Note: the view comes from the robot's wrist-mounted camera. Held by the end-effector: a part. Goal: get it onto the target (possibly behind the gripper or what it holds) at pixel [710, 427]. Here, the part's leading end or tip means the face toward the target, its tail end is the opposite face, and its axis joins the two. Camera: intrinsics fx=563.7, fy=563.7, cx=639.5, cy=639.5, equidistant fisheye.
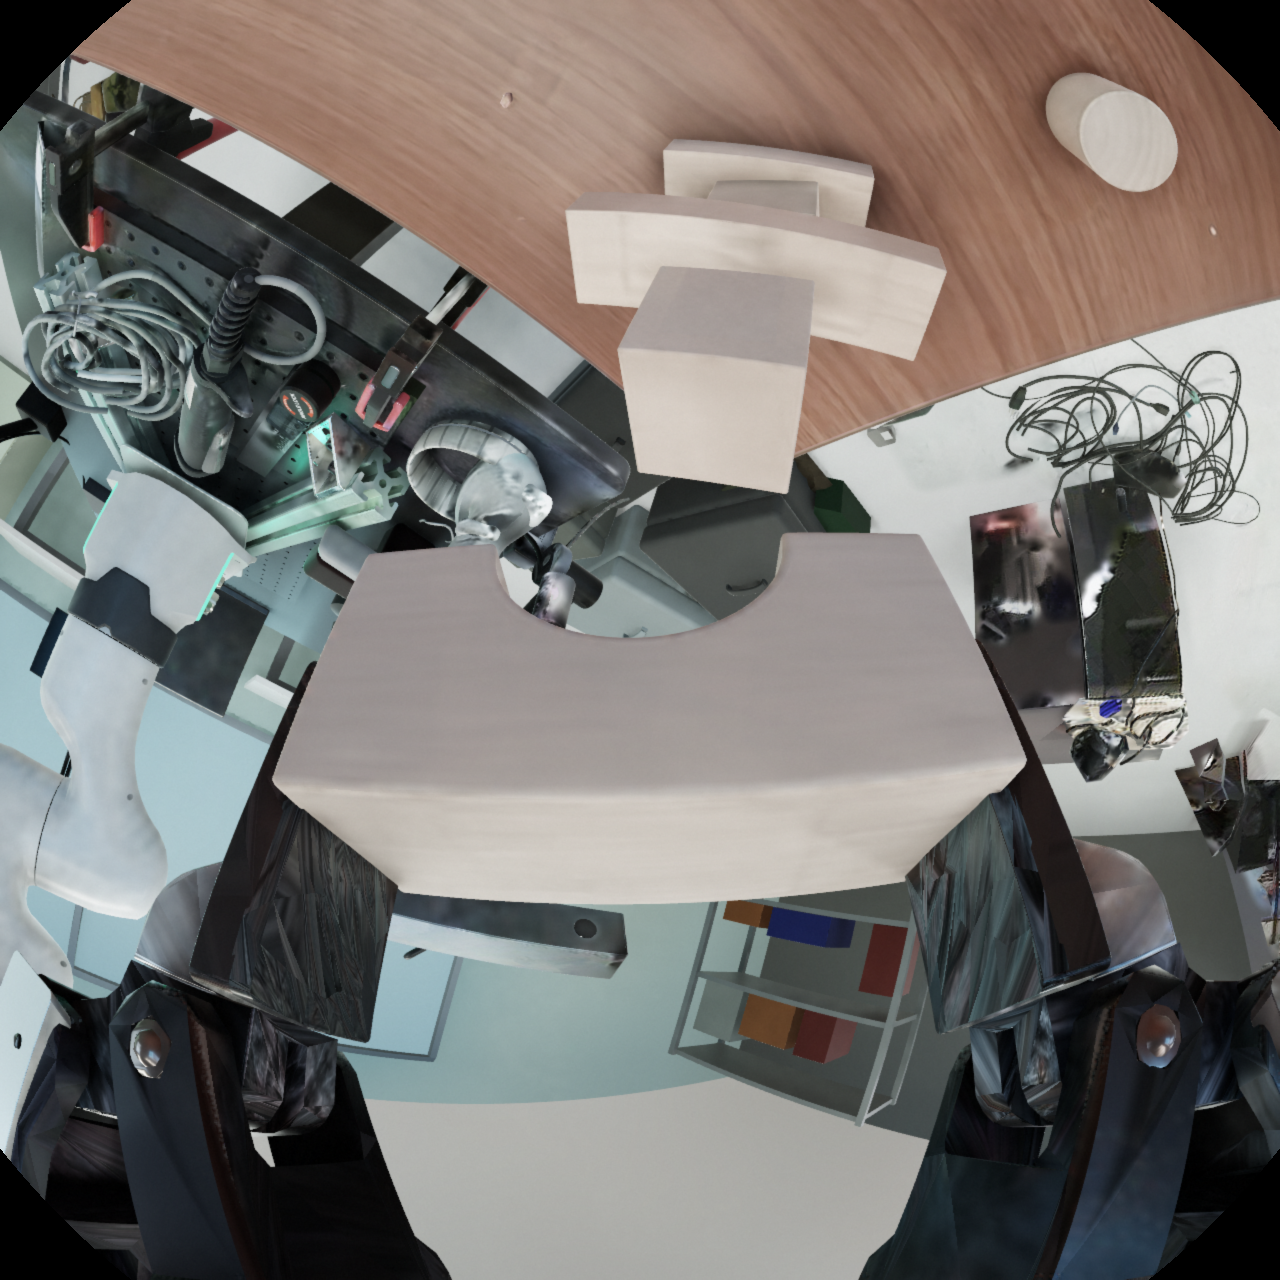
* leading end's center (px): [645, 630]
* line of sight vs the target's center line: 44°
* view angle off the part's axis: 48°
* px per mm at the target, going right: 6.0
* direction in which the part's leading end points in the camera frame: [0.00, -0.75, 0.66]
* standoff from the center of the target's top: 41.8 mm
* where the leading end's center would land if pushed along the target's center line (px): [711, 398]
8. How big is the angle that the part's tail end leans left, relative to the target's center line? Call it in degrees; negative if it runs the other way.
-12
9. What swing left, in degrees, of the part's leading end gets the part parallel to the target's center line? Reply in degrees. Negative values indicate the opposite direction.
-12
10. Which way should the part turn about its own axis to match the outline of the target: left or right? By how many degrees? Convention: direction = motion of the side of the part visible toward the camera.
left, 1°
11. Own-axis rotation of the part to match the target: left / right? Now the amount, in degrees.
left, 1°
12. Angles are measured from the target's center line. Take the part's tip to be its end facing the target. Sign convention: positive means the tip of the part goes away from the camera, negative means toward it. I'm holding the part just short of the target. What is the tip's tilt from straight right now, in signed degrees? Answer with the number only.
20
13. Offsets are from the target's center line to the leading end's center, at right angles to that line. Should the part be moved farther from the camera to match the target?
Yes
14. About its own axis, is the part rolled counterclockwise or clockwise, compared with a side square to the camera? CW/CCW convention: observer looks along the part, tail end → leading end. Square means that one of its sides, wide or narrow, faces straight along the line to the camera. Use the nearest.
counterclockwise
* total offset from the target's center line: 6.4 mm
